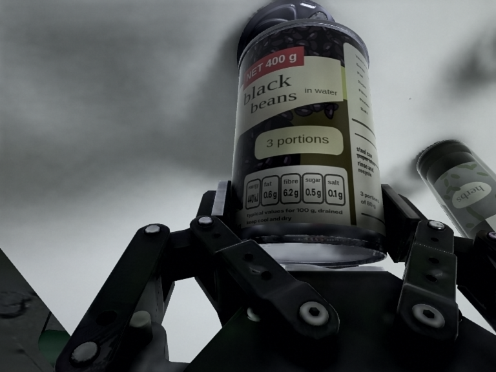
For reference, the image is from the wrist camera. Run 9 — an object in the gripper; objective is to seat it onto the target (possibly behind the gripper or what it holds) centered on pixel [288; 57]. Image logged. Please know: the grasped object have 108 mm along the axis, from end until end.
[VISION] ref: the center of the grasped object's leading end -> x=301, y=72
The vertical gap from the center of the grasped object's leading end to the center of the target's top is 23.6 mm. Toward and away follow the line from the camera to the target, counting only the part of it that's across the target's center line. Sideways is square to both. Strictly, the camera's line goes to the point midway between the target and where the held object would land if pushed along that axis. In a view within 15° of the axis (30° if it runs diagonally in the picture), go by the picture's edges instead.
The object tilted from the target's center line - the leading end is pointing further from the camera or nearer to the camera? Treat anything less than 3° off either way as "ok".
Nearer
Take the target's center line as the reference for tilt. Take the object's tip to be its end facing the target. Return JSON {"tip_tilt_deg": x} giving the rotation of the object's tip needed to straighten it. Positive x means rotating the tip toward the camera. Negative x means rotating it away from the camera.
{"tip_tilt_deg": -22}
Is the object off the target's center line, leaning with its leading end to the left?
No
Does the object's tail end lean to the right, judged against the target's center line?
No
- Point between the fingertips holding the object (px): x=298, y=193
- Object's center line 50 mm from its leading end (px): x=302, y=147
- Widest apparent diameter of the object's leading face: 131 px
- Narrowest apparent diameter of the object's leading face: 90 px
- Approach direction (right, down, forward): [-0.05, -0.68, 0.73]
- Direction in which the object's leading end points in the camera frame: [0.05, -0.93, 0.35]
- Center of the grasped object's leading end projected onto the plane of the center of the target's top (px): x=295, y=57
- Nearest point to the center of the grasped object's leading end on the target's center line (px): x=294, y=72
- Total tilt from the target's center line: 27°
